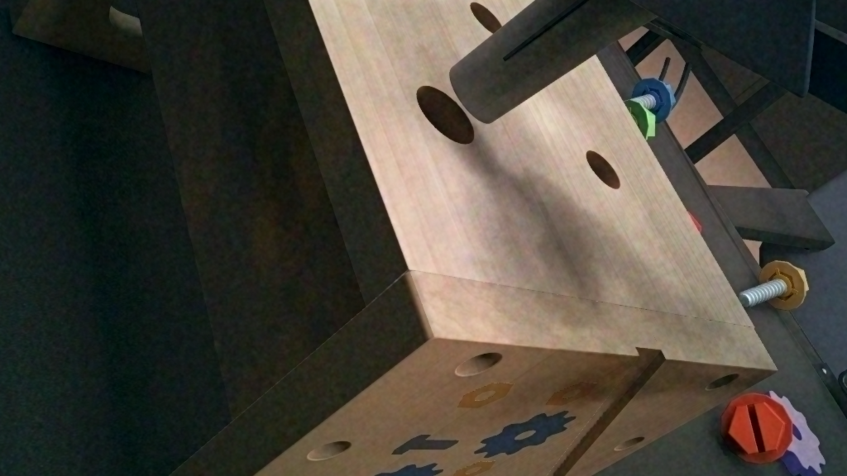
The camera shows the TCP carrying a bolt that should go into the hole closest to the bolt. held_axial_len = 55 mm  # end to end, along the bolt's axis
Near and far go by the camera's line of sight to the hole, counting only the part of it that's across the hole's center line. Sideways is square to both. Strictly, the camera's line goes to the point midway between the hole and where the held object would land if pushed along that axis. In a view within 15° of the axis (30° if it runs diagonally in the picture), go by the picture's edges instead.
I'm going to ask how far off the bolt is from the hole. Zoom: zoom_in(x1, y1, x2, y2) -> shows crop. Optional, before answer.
zoom_in(370, 0, 630, 260)
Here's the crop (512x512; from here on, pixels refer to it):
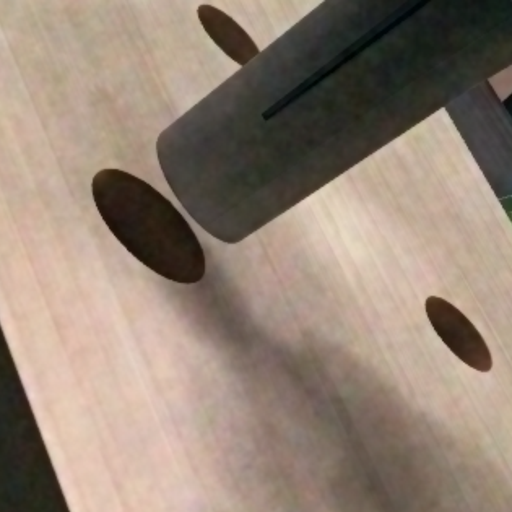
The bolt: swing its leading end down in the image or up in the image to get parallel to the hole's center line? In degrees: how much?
down, 8 degrees
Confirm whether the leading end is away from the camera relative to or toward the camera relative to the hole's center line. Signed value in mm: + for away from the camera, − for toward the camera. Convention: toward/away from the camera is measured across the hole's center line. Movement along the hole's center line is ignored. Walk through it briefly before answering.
Leading end at (199, 188), hole at (149, 225)
Gap along the axis ≈ 6.3 mm
Pushed straight in, it lands at (160, 226)
Its miss has a component of 7.2 px away from the camera
Scale that way ≈ 3.96 px/mm
Offset = 7.2 / 3.96 = 1.8 mm
Answer: 1.8
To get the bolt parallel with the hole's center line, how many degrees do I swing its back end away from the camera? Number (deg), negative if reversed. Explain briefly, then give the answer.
If it were straight, the bolt would be seen about 67° from end-on
It's seen about 69° from end-on
Its back end leans 69 - 67 = 2° away from the camera, so its leading end points toward the camera
Answer: -2
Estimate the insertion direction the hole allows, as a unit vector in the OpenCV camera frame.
[-0.63, 0.57, 0.53]
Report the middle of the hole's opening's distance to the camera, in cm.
19.2 cm
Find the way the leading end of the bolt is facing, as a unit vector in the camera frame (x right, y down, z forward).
[-0.73, 0.48, 0.49]
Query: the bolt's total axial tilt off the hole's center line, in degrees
8 degrees
